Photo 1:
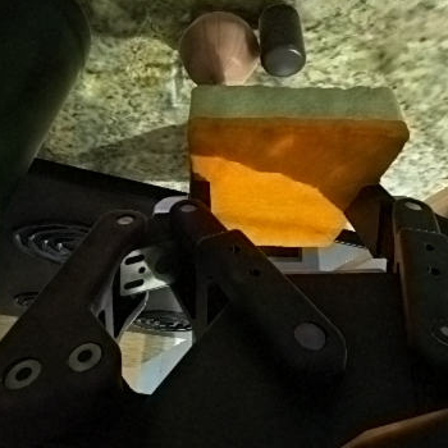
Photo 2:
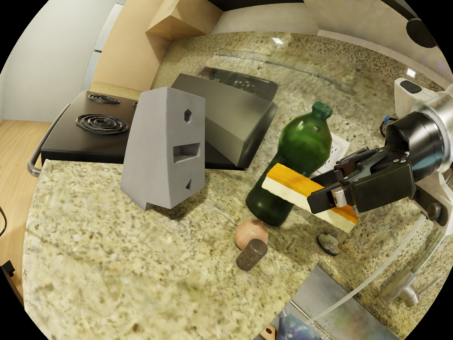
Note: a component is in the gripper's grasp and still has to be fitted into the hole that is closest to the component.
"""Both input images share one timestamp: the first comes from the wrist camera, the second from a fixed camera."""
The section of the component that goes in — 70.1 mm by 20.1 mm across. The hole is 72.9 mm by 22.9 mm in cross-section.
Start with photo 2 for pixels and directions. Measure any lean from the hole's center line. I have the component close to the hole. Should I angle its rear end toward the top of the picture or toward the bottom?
Top
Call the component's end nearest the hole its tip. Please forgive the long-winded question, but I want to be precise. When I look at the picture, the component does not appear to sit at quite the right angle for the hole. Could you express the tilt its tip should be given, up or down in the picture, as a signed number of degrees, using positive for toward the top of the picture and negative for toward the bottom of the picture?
-21°
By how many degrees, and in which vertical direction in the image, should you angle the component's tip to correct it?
21° down
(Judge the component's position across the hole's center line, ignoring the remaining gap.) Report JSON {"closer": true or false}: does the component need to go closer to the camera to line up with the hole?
{"closer": false}
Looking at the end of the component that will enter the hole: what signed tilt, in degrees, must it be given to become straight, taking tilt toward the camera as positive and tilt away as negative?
2°
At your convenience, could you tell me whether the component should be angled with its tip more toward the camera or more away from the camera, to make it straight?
Toward
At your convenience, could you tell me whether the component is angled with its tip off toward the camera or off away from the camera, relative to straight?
Away
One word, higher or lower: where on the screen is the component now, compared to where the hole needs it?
lower
